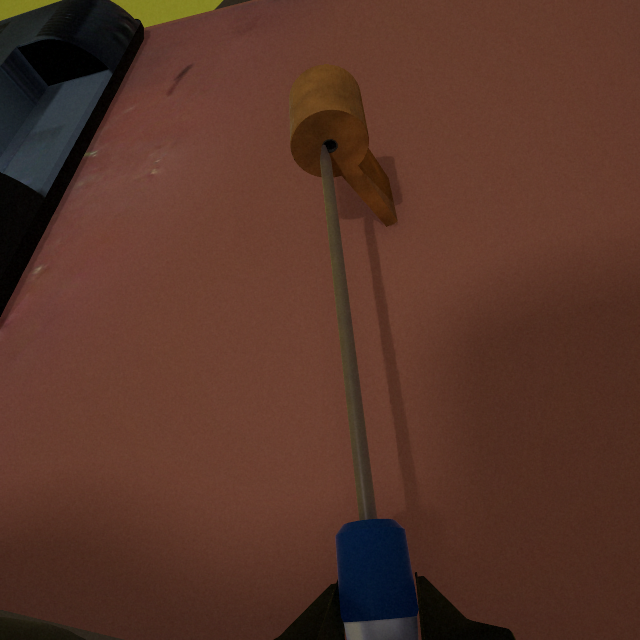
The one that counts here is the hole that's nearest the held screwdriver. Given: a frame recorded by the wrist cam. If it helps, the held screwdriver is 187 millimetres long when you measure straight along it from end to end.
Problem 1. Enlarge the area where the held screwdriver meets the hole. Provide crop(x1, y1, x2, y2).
crop(280, 110, 380, 210)
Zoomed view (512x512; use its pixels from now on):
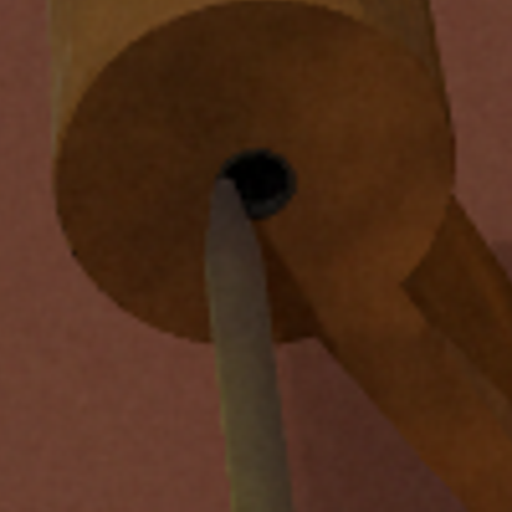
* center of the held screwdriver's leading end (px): (224, 187)
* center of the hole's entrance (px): (255, 184)
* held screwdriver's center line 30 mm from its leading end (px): (260, 486)
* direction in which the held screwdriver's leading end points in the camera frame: [-0.07, -0.85, 0.53]
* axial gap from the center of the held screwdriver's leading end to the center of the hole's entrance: 0.2 mm
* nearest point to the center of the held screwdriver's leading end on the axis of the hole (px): (255, 186)
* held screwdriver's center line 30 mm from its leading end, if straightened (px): (251, 469)
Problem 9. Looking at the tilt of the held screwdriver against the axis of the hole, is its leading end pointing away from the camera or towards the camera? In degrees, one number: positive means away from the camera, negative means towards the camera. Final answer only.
-3
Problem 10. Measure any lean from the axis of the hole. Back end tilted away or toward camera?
away
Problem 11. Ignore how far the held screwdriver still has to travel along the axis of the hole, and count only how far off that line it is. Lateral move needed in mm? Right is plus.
2.2 mm
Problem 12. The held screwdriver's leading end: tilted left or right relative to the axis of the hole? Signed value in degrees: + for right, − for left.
-1
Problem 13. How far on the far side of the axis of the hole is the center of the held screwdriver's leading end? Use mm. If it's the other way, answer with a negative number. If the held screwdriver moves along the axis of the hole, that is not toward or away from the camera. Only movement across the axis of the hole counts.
-0.2
